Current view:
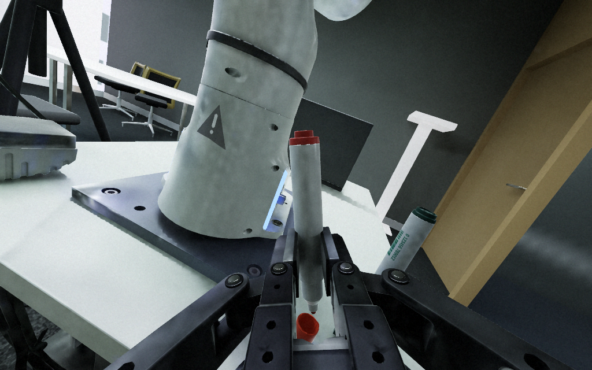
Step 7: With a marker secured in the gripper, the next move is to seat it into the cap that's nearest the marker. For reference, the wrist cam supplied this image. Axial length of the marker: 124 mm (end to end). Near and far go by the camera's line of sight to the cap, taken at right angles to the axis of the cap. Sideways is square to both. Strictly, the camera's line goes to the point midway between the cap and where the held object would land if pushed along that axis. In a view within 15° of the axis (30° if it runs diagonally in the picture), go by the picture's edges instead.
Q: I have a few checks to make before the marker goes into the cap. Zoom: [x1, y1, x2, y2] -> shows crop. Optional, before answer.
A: [250, 260, 350, 360]
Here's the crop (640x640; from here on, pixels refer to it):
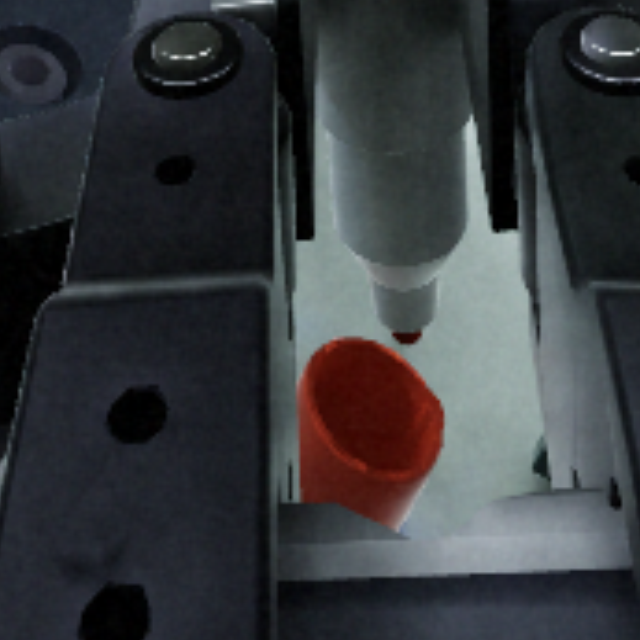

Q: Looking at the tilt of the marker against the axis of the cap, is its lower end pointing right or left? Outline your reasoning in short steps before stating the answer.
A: Lower end at (407, 338)
30 mm back along its center line: (394, 98)
If it were straight, that would be at (513, 128)
The difference has a component of 119.7 px left
At about 10.15 px/mm, that's 119.7 / 10.15 = 11.8 mm
Its tail end leans asin(11.8 / 30) = 23° that way, so its lower end points right
Final answer: right
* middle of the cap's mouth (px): (374, 405)
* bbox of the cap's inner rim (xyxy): [312, 344, 435, 472]
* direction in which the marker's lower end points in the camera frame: [0.06, 0.97, 0.22]

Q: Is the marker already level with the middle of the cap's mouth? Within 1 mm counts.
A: no
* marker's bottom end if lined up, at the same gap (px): (407, 339)
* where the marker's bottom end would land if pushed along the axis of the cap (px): (373, 404)
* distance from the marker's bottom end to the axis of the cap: 0.1 mm
